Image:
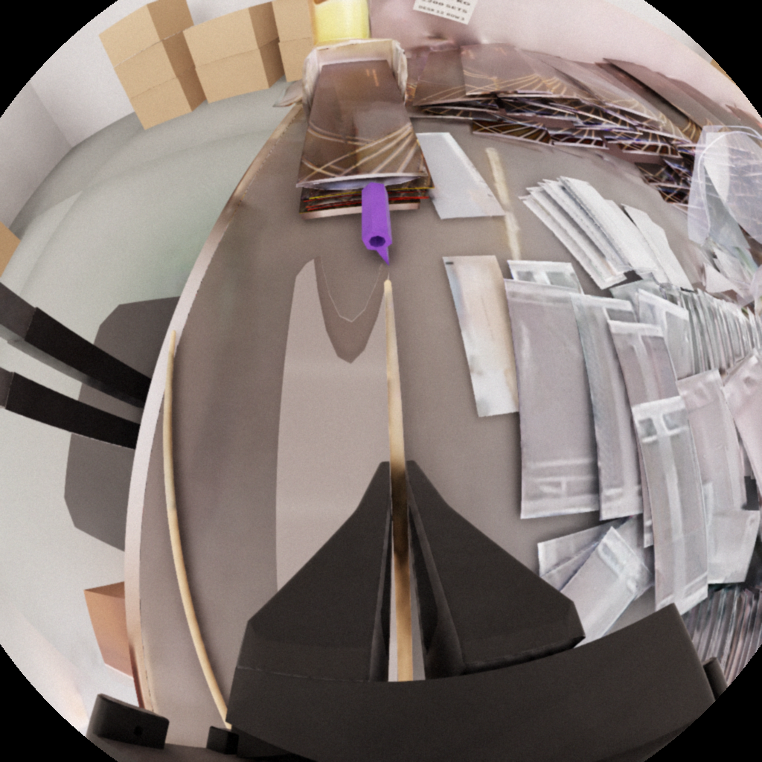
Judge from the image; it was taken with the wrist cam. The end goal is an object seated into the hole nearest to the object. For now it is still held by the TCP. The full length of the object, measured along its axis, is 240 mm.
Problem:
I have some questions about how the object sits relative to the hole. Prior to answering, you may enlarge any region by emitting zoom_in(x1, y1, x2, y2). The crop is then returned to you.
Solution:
zoom_in(320, 230, 470, 380)
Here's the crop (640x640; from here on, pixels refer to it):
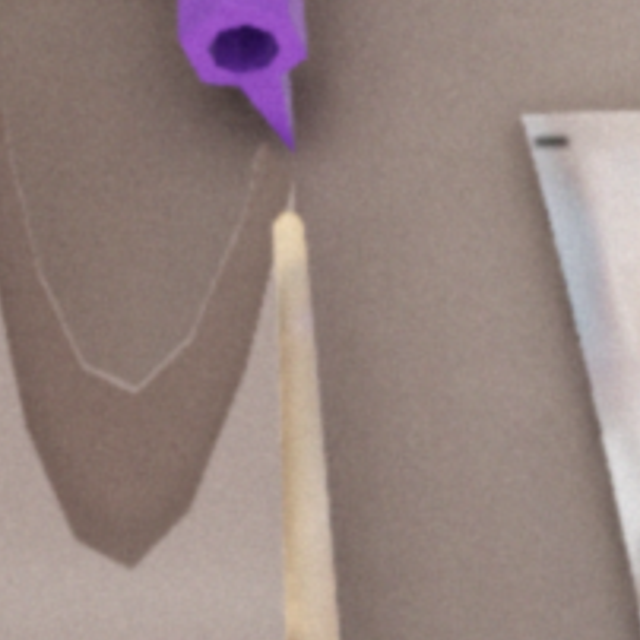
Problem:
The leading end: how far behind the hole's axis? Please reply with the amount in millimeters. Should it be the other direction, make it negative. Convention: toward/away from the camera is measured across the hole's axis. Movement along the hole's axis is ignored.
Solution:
-1.7
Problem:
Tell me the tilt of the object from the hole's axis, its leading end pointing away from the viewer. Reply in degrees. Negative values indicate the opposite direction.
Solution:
5
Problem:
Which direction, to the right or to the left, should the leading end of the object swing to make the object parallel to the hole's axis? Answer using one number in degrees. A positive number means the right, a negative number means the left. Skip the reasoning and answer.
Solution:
0
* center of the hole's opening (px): (243, 49)
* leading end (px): (288, 218)
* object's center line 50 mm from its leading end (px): (312, 636)
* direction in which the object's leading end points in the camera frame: [-0.03, -0.91, 0.41]
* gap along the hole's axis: 27.9 mm
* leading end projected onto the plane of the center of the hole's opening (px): (275, 38)
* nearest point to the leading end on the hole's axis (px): (252, 229)
